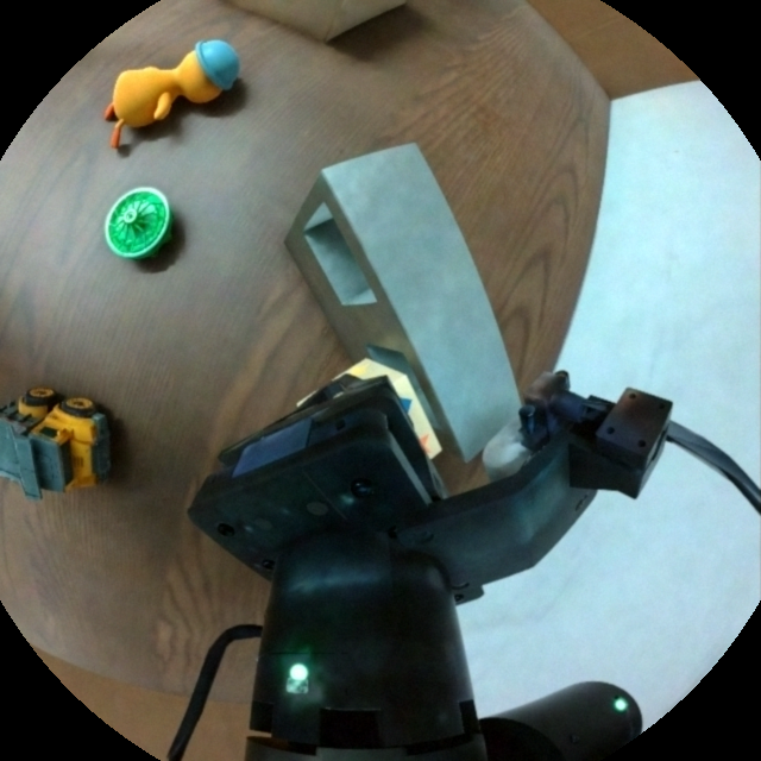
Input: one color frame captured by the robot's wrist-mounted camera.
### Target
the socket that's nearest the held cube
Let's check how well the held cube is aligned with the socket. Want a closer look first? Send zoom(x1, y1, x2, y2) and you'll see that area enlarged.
zoom(330, 310, 520, 500)
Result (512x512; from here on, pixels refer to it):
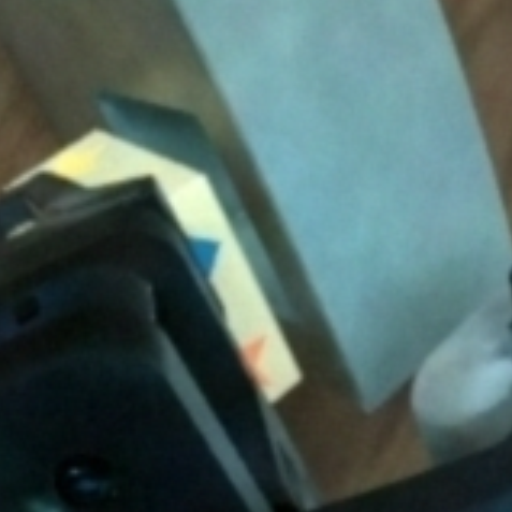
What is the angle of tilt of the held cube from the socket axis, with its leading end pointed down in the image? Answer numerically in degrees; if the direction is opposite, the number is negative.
1
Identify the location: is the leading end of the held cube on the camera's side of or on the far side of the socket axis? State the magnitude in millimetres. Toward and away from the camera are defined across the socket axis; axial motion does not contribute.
Hard to tell from this view: probably between 9.0 mm to the camera's side and 1.0 mm to the far side. A closer look or another angle would help.
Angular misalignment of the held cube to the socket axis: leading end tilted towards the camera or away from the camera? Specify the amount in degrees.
Towards, 1°
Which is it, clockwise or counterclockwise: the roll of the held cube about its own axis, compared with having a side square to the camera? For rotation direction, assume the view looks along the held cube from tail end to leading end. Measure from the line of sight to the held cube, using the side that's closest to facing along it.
Clockwise
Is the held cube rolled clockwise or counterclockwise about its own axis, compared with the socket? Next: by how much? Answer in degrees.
Clockwise, 1°
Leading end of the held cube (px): (196, 246)
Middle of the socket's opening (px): (189, 201)
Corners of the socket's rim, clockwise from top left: (88, 87), (197, 113), (302, 329), (183, 260)
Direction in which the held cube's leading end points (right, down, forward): [0.80, -0.55, 0.23]
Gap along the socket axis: 5.5 mm
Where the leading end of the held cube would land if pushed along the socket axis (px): (217, 231)
